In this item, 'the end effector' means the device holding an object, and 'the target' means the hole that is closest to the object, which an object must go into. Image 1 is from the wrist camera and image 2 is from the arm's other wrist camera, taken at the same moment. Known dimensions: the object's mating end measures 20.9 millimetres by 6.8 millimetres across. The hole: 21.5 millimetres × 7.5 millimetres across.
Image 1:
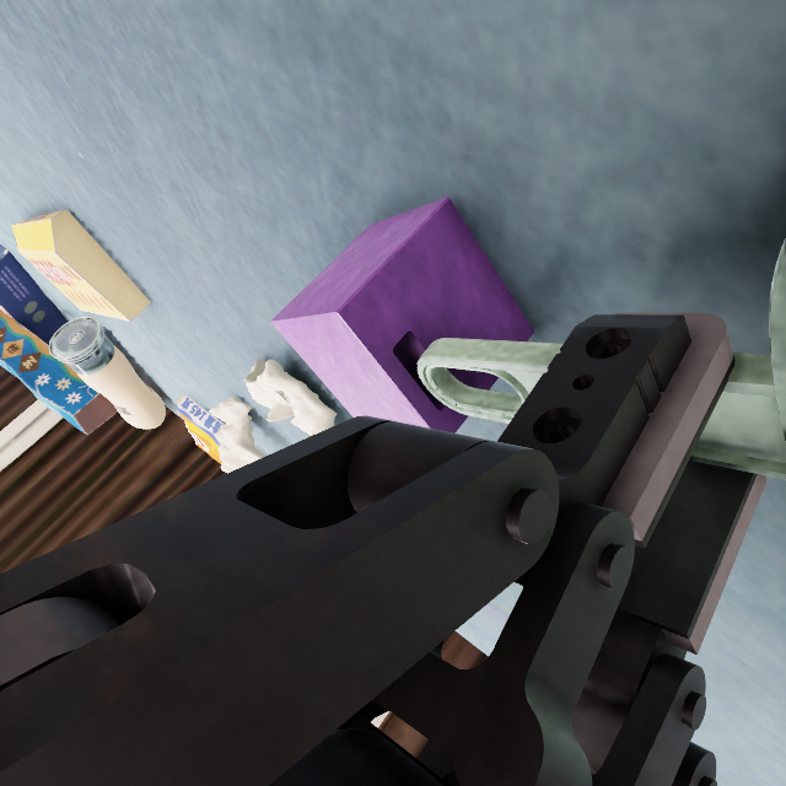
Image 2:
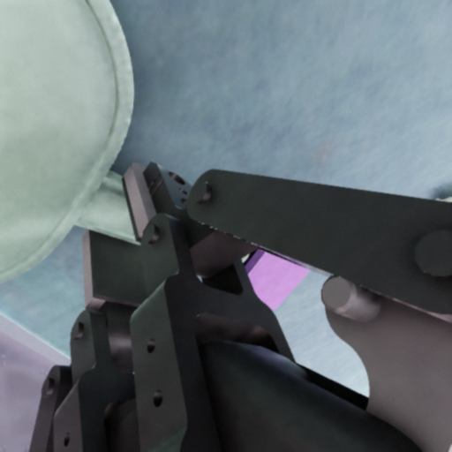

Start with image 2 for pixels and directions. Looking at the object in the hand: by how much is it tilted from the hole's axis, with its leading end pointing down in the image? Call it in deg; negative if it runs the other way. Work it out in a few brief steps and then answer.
Leading end at x=242, y=256
50 mm back along its center line: x=157, y=223
If it were straight, that would be at x=149, y=240
The difference has a component of 18.1 px up in the image
At about 2.53 px/mm, that's 18.1 / 2.53 = 7.2 mm
Its back end leans asin(7.2 / 50) = 8° that way, so its leading end points down in the image
So: +8

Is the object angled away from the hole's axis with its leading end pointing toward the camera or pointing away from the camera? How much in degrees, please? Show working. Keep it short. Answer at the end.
If it were straight, the object would be seen about 49° from end-on
It's seen about 46° from end-on
Its back end leans 49 - 46 = 3° toward the camera, so its leading end points away from the camera
So: away, 3°

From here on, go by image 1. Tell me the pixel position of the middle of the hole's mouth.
x=425, y=371

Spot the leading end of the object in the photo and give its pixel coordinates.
x=428, y=373

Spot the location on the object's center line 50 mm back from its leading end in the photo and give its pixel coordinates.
x=618, y=399

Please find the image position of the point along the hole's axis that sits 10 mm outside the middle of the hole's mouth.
x=450, y=372

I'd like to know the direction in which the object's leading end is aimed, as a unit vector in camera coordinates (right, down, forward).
[-0.65, -0.12, 0.75]

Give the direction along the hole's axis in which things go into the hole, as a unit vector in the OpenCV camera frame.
[-0.55, -0.04, 0.84]

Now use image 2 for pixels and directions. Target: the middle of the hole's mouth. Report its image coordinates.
x=244, y=257

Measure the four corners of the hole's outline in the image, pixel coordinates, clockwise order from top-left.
x=252, y=236, x=259, y=246, x=235, y=278, x=230, y=267

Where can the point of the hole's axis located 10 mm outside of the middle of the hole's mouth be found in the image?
x=228, y=254

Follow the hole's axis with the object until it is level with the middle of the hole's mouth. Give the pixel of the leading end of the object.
x=244, y=257

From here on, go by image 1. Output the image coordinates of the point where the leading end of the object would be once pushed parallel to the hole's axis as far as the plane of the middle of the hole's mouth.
x=425, y=373
